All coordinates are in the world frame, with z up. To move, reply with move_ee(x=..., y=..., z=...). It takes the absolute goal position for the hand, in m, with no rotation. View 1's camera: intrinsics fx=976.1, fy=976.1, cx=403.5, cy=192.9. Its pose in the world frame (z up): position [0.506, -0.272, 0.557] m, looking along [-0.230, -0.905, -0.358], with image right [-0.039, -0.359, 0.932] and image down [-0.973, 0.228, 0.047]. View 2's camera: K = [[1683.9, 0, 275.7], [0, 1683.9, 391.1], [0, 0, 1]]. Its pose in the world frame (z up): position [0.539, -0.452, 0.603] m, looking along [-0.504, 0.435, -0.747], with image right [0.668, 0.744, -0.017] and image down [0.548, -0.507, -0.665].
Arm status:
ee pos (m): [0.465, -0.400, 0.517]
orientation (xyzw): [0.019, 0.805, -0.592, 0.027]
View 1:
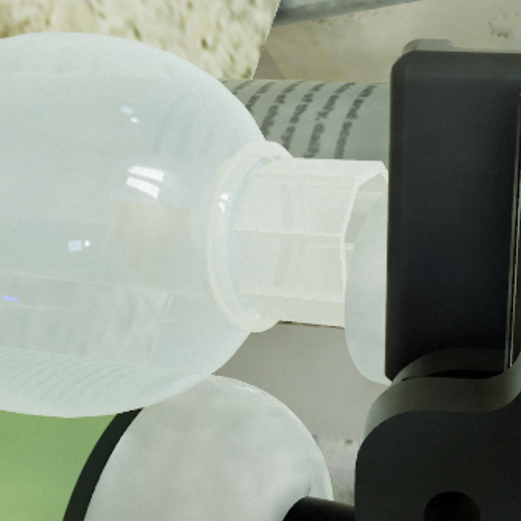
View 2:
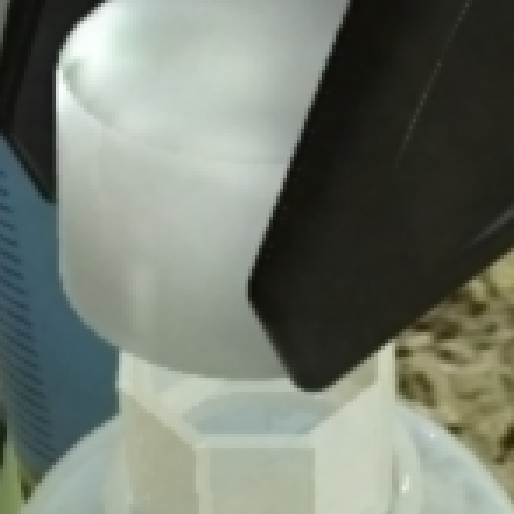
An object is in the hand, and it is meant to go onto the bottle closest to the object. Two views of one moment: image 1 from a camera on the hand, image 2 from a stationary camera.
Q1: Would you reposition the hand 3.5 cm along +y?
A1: move_ee(x=0.465, y=-0.365, z=0.517)

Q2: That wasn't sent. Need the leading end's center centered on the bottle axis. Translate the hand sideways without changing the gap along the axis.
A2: move_ee(x=0.469, y=-0.402, z=0.517)

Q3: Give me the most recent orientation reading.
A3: [0.019, 0.805, -0.592, 0.027]
